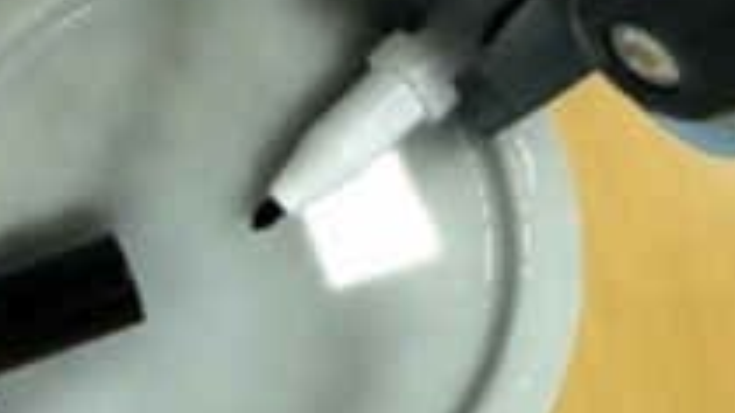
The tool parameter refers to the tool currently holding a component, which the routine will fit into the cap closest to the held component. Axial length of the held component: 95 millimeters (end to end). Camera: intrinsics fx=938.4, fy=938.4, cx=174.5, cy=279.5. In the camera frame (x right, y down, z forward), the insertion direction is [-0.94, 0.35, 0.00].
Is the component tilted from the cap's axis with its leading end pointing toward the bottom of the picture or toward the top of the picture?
Down

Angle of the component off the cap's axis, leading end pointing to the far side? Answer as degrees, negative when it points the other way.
3

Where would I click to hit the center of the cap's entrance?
[130, 275]

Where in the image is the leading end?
[250, 230]

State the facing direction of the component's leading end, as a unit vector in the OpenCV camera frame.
[-0.73, 0.68, 0.06]

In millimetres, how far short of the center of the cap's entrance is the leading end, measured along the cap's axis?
13.1 mm

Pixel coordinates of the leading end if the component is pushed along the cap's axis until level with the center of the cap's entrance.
[132, 275]
